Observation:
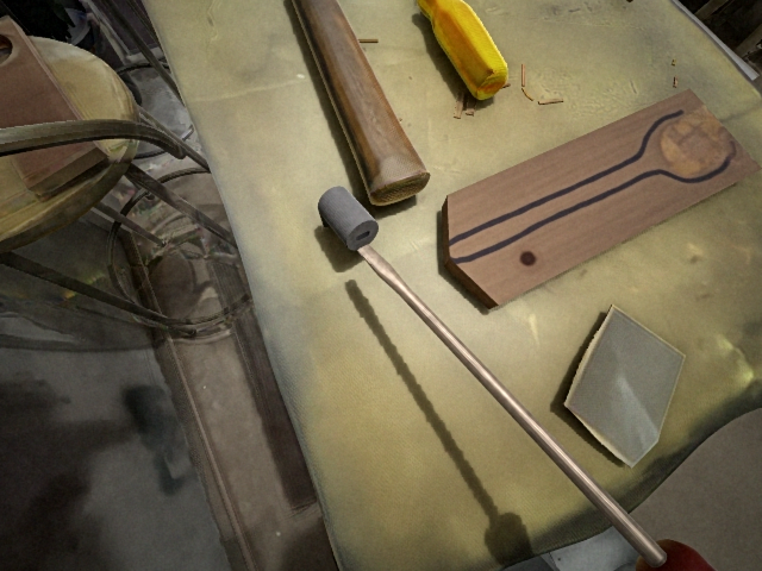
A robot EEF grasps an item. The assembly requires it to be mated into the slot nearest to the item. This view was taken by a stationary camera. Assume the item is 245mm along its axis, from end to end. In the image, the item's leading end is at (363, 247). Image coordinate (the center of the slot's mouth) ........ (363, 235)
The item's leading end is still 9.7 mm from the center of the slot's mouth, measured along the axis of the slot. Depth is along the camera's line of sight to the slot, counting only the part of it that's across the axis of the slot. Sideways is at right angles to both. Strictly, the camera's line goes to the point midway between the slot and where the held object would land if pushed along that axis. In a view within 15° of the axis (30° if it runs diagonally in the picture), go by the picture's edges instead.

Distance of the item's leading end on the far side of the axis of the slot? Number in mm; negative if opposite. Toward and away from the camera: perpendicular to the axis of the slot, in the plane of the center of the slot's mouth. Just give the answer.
-6

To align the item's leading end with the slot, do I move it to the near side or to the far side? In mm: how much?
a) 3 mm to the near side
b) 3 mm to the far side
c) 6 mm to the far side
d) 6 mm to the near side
c

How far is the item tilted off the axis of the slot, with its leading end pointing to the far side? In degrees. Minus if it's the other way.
1
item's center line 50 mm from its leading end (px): (428, 317)
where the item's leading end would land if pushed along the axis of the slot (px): (352, 235)
